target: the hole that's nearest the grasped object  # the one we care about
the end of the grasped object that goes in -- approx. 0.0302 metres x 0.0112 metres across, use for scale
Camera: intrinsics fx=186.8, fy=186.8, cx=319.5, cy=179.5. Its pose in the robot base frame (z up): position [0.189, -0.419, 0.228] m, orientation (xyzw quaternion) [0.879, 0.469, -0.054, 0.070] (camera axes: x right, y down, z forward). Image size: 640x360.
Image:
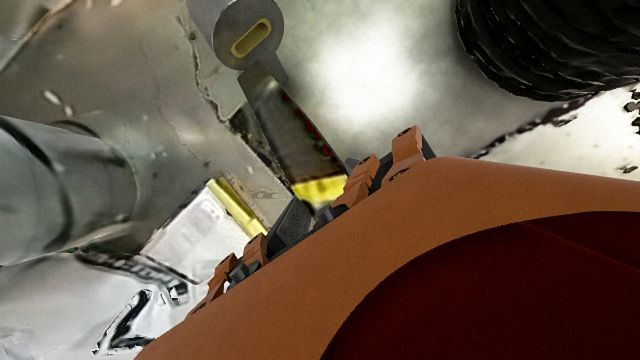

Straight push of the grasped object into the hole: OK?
Not yet. Tilt the grasped object's rear end 6 deg away from the camera, pivoting on its leading end. Shift the grasped object 16.1 mm right and 12.7 mm towards the camera. Then push it straight in.
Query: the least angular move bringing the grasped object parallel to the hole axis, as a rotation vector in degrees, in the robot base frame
[0, 6, 0]
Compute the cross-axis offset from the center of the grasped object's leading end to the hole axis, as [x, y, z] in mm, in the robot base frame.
[0.0, 17.4, 10.8]
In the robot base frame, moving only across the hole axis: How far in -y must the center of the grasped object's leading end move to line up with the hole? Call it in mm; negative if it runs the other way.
-17.4
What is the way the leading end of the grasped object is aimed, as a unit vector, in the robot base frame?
[-1.00, 0.00, -0.10]
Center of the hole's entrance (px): (251, 39)
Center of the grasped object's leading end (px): (250, 72)
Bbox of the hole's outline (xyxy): [234, 22, 268, 54]
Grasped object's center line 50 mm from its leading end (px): (279, 116)
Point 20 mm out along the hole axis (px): (264, 59)
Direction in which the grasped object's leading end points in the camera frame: [-0.54, -0.83, 0.13]
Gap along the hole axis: 12.0 mm
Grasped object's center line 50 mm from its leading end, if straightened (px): (281, 118)
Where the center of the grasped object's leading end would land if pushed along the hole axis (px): (243, 60)
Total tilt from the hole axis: 6 deg
